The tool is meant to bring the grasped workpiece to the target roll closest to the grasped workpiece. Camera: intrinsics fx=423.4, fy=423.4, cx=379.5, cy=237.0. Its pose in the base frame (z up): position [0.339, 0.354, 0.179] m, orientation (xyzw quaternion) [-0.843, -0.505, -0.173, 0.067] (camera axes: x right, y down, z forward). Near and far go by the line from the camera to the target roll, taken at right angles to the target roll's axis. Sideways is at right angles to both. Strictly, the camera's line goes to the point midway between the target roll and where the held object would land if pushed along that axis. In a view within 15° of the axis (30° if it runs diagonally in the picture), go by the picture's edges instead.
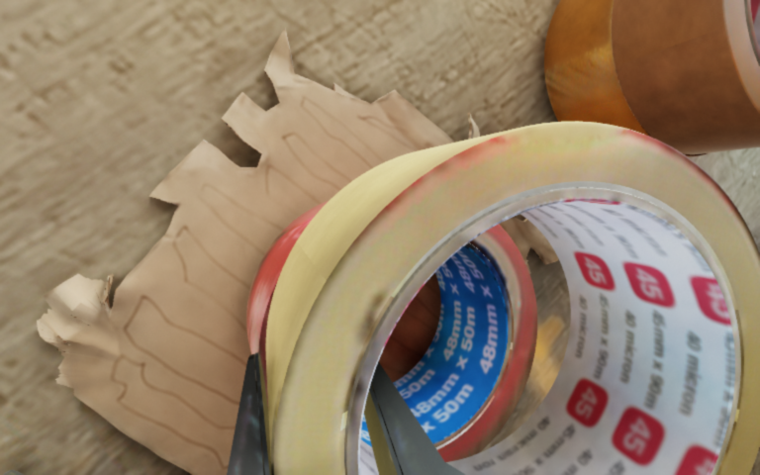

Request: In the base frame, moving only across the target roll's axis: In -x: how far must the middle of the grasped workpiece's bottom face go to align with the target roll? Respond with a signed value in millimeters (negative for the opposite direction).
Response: -9
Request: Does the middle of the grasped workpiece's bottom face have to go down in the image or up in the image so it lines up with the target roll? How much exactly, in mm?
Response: Down, 8 mm
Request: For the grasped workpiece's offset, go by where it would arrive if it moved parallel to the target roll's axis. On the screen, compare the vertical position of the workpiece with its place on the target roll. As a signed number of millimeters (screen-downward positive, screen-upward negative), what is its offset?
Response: -8 mm
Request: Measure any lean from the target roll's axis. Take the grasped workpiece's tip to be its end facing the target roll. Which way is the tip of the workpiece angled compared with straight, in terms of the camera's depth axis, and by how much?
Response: Away from the camera, 3°
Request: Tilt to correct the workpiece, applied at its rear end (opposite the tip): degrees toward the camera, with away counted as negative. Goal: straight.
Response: -3°
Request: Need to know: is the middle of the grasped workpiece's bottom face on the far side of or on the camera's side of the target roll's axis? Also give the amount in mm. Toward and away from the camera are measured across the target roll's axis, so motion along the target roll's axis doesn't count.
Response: Camera's side, 6 mm
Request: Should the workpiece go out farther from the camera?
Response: Yes
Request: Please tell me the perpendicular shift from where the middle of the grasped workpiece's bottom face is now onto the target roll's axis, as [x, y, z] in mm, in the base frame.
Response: [9.4, -4.3, 0.0]
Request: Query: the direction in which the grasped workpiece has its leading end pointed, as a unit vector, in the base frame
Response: [0.00, 0.10, -0.99]
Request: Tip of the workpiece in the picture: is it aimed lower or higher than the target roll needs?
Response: higher
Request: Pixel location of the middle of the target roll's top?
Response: (416, 343)
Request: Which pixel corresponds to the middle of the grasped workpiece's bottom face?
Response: (455, 333)
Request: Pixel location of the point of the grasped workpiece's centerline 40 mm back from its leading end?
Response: (551, 404)
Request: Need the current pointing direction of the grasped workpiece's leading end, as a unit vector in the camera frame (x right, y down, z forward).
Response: [-0.28, -0.11, 0.95]
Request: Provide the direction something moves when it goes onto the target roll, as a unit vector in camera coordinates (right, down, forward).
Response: [-0.36, -0.06, 0.93]
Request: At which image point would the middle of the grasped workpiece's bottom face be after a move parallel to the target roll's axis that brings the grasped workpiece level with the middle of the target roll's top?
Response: (415, 312)
